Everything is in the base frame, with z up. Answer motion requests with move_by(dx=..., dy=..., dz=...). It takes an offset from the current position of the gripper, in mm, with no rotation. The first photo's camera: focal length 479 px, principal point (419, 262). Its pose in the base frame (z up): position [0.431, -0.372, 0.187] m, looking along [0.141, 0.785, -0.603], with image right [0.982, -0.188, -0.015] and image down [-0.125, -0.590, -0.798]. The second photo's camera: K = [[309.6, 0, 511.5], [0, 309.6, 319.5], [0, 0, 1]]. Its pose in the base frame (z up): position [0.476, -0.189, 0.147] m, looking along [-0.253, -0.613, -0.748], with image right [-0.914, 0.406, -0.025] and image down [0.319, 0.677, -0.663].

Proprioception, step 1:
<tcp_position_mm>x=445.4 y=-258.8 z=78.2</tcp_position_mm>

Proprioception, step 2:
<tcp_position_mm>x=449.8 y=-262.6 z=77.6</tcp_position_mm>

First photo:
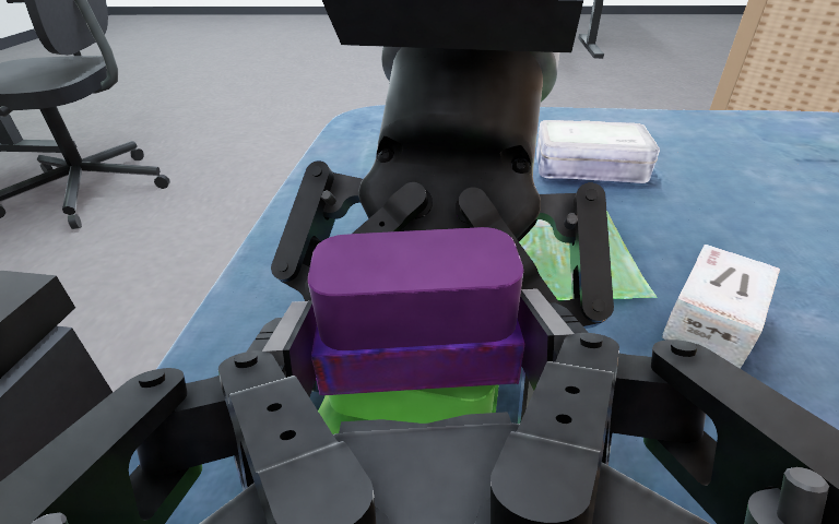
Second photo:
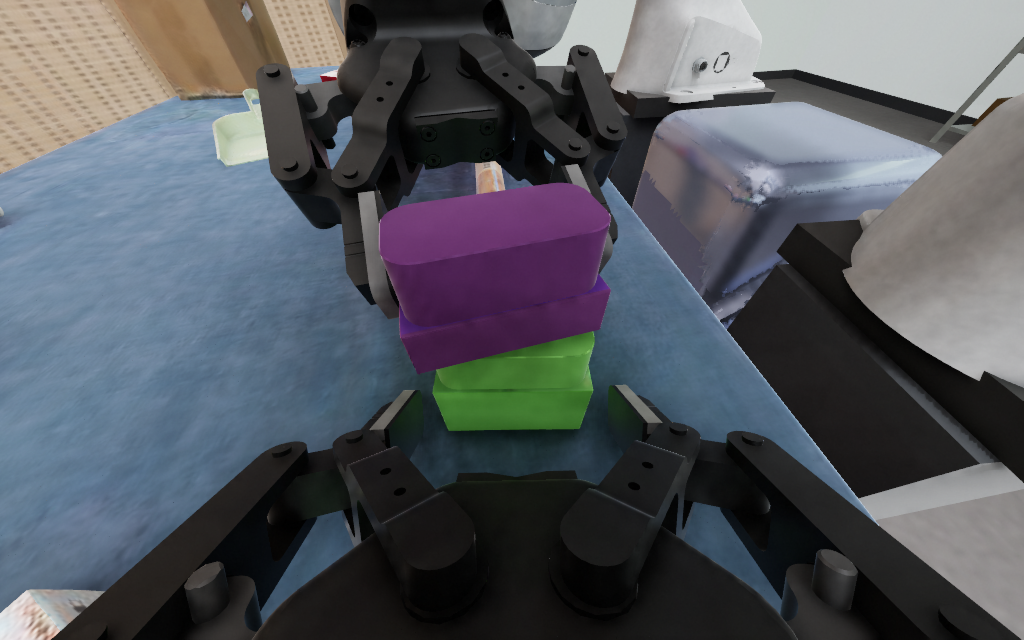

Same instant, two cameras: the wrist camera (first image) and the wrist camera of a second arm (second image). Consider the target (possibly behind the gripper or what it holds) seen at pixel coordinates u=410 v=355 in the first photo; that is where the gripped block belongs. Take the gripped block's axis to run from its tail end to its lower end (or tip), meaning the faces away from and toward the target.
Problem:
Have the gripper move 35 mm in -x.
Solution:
move_by(dx=-35.0, dy=0.0, dz=0.0)

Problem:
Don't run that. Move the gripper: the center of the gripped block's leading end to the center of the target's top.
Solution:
move_by(dx=-2.2, dy=1.9, dz=-2.8)
